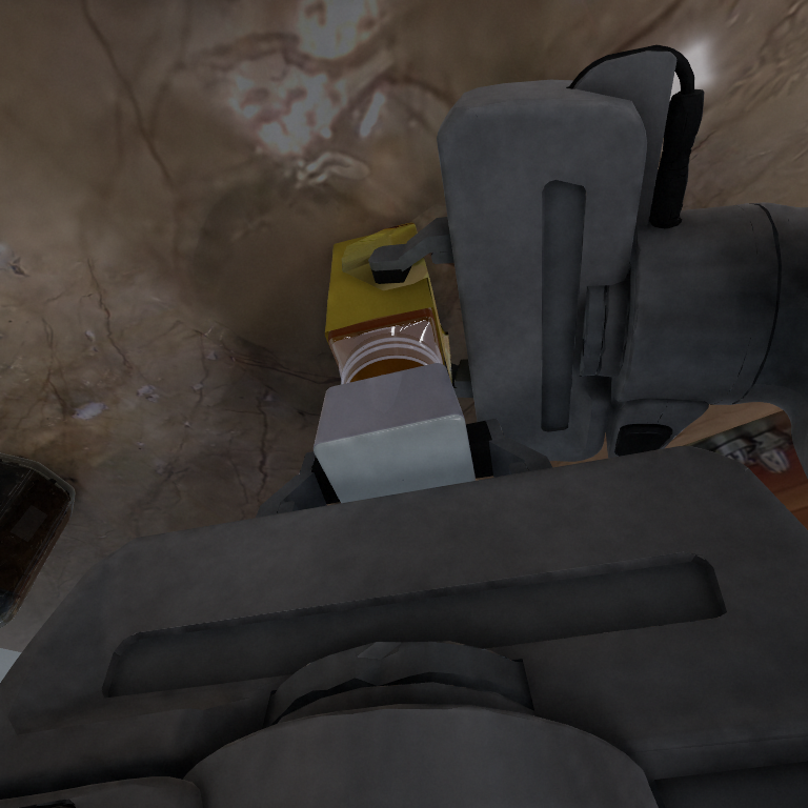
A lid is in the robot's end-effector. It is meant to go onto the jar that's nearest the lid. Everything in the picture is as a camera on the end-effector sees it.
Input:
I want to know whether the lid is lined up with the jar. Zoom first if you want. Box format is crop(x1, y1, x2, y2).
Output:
crop(290, 310, 530, 550)
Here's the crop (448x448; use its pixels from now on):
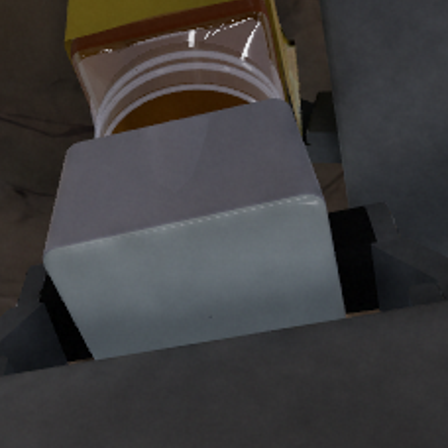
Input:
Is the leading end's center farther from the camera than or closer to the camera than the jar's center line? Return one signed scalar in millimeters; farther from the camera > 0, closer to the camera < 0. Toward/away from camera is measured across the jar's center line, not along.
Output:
-0.5
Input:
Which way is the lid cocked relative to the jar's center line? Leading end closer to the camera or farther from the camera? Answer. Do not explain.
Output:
farther
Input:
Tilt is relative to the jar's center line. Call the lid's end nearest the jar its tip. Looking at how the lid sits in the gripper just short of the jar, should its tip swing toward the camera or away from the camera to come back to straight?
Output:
Its tip should swing 3° toward the camera.
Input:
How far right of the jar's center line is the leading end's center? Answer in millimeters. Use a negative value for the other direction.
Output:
0.5
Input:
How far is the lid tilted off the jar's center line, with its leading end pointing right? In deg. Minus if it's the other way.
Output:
0
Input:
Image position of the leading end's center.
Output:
(200, 203)
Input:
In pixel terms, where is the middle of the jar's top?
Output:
(193, 162)
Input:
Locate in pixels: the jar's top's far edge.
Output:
(200, 227)
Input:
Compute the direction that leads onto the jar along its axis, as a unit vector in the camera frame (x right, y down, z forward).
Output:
[-0.08, -0.68, 0.73]
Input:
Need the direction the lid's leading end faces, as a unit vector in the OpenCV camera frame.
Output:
[-0.07, -0.64, 0.76]
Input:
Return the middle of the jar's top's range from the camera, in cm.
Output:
20.2 cm
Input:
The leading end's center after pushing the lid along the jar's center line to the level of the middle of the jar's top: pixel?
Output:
(195, 160)
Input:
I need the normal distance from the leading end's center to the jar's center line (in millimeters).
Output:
0.7 mm
